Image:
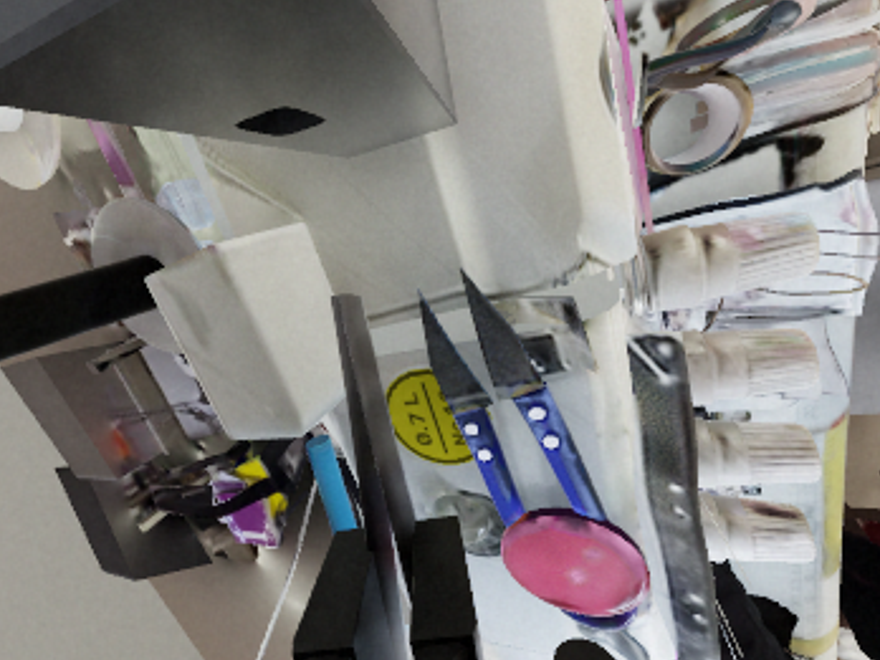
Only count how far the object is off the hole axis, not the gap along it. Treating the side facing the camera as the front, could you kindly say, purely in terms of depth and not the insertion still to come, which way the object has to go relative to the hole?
Toward the front
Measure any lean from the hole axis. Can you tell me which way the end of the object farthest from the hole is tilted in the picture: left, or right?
Left
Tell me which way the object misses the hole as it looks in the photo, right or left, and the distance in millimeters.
Right, 1.5 millimeters
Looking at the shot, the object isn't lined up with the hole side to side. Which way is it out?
Right
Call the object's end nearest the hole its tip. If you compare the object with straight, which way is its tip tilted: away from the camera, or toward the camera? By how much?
Away from the camera, 17.7 degrees
